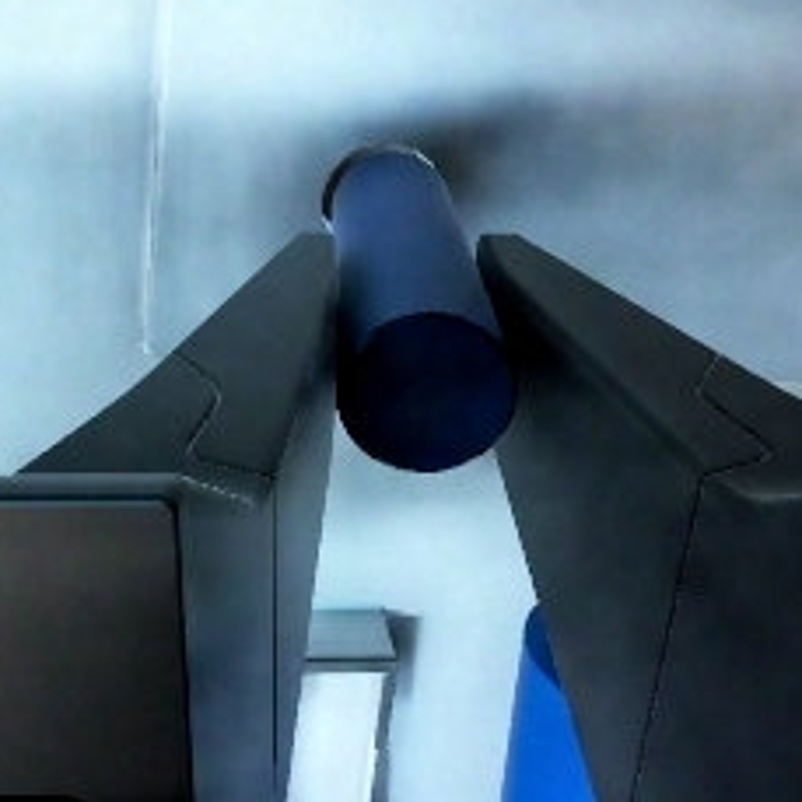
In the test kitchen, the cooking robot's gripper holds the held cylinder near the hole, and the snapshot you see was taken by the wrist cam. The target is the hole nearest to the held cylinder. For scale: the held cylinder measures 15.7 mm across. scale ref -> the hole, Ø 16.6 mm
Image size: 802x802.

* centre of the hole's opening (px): [384, 204]
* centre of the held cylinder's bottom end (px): [391, 207]
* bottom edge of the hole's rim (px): [383, 263]
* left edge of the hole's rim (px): [322, 207]
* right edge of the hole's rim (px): [444, 201]
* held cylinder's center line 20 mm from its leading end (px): [402, 266]
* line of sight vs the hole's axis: 20 deg
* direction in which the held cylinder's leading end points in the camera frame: [-0.02, -0.31, 0.95]
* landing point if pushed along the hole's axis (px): [386, 201]
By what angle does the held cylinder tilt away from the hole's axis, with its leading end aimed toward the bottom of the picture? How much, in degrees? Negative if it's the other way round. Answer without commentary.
-3
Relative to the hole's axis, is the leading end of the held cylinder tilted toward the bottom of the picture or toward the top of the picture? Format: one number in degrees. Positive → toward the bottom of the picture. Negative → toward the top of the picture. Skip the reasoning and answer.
-3
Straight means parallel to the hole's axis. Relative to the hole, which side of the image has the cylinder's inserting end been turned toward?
Right
